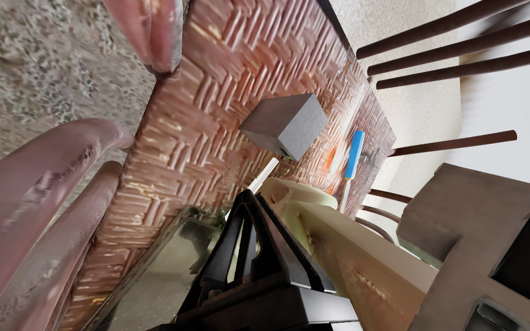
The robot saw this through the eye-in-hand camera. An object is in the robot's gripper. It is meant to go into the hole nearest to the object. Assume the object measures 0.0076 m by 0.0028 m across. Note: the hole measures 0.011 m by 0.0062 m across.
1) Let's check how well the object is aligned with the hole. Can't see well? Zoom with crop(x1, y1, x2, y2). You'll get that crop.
crop(220, 100, 320, 200)
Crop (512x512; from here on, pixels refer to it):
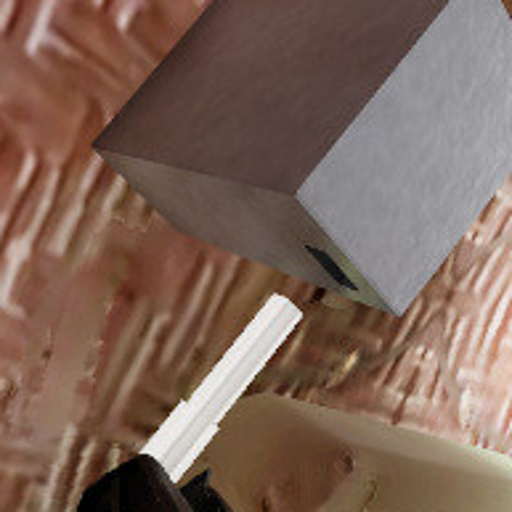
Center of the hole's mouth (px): (332, 268)
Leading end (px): (289, 303)
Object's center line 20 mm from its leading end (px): (215, 395)
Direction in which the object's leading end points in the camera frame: [0.62, -0.78, 0.10]
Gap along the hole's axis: 7.8 mm
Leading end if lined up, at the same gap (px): (303, 305)
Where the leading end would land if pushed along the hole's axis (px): (317, 267)
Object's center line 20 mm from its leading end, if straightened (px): (216, 396)

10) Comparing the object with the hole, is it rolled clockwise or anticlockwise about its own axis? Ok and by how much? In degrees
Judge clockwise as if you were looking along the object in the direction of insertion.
Unclear from this view: probably between 7 degrees clockwise and 22 degrees anticlockwise. I'd look again from closer, or from another side.

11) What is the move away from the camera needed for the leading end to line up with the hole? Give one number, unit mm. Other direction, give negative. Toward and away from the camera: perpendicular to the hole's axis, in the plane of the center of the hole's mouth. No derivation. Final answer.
-5.7

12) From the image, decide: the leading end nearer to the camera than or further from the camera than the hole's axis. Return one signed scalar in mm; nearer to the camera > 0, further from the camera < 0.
-5.7
